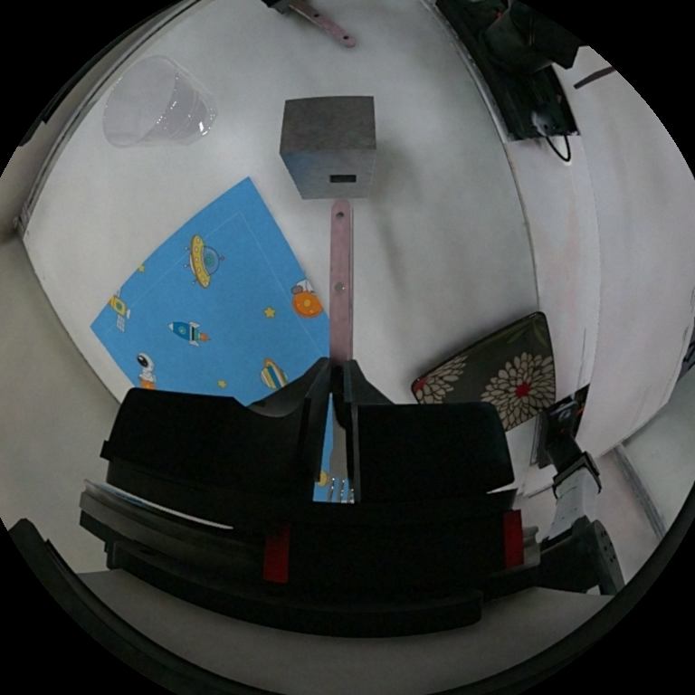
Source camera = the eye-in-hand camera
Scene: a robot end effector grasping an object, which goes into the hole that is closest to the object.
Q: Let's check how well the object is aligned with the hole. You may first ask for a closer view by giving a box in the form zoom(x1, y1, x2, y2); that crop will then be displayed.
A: zoom(290, 130, 440, 280)
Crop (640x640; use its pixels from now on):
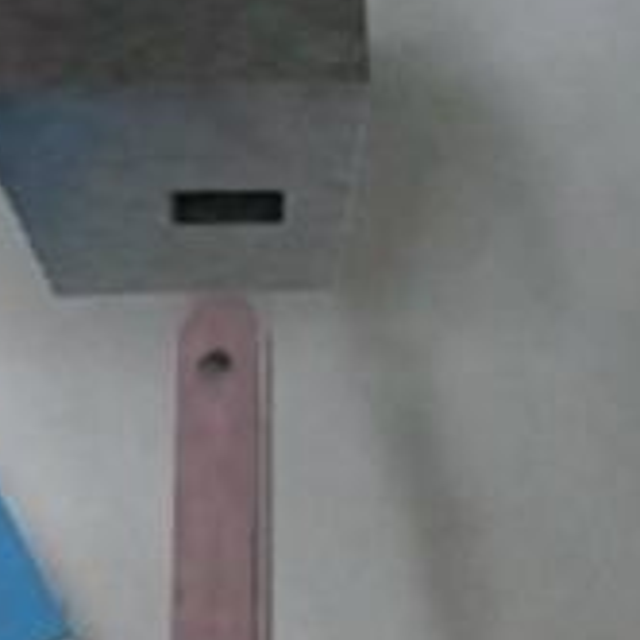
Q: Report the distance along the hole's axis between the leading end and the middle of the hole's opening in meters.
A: 0.0159 m
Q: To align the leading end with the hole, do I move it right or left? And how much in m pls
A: 0.0001 m right
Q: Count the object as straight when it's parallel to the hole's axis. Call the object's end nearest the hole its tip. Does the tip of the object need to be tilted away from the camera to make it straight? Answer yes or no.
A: no
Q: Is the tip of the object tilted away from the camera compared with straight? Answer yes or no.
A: yes
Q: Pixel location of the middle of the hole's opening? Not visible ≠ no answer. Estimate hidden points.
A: (226, 207)
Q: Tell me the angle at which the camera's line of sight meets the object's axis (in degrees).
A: 57
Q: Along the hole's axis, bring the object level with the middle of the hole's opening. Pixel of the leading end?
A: (226, 217)
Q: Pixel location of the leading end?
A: (225, 310)
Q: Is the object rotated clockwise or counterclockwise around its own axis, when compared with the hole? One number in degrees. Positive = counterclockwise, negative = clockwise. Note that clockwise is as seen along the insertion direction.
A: 23
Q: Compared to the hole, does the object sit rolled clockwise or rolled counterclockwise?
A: Counterclockwise
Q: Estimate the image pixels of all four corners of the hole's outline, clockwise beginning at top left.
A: (165, 191), (285, 189), (284, 224), (171, 225)
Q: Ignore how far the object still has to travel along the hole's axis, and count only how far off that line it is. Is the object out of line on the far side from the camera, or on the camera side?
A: On the far side from the camera, 3.6 mm.
